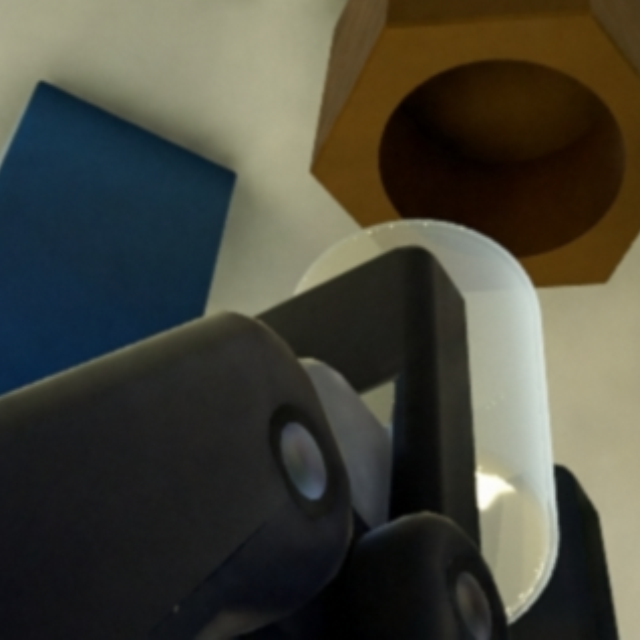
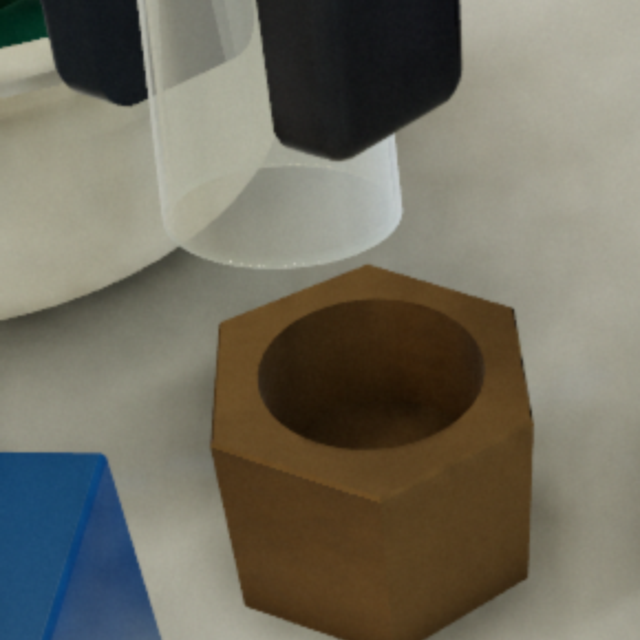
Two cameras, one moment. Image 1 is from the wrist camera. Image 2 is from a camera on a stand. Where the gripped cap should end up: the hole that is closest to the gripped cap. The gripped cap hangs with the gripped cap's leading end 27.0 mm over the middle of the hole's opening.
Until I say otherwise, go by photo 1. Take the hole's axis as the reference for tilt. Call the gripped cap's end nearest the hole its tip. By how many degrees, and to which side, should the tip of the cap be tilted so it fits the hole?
4° to the right
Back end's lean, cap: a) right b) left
a
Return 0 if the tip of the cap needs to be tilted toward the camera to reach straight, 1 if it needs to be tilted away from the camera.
0
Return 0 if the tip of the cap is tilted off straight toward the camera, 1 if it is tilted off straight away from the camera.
1
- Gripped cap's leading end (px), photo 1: [414, 327]
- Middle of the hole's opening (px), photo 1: [501, 163]
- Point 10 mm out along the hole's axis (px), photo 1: [501, 219]
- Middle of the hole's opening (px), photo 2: [373, 369]
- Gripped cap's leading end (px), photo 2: [285, 213]
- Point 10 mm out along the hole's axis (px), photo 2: [368, 309]
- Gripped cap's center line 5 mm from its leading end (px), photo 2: [280, 170]
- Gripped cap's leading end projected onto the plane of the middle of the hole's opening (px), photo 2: [309, 393]
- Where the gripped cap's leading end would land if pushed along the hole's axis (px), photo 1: [426, 162]
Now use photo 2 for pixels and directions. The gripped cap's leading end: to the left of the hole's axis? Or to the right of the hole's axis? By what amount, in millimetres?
Left, 7.9 mm
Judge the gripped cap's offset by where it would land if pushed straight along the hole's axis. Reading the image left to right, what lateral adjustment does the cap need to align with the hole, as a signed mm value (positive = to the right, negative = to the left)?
+7.9 mm
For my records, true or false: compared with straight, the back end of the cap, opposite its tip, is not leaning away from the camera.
False
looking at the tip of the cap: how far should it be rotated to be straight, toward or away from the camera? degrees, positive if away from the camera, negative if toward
+9°
